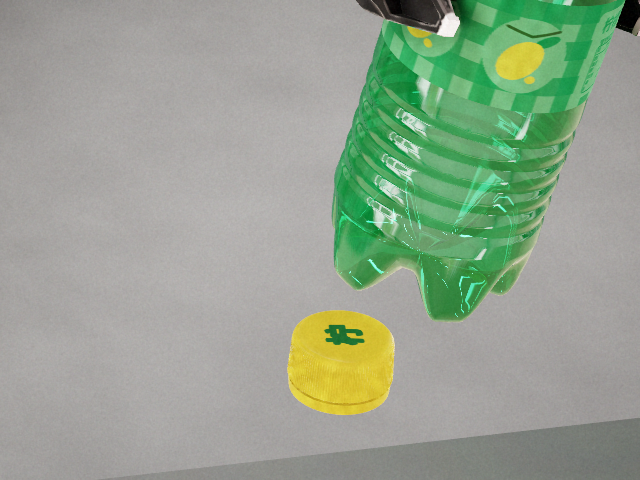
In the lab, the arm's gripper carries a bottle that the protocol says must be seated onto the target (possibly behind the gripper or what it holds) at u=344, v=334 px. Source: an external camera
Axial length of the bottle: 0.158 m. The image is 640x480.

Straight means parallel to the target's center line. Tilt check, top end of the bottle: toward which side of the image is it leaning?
Right
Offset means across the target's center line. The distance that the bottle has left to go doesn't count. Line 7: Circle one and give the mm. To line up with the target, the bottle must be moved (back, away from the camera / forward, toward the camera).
Forward, toward the camera, 3.3 mm
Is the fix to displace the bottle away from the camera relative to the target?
No
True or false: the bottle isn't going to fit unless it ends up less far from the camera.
True
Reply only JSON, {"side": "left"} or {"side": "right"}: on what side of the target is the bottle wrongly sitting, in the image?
{"side": "right"}
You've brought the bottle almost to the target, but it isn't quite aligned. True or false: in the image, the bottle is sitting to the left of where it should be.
False
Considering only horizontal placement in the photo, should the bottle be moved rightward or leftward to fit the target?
It should be moved leftward.
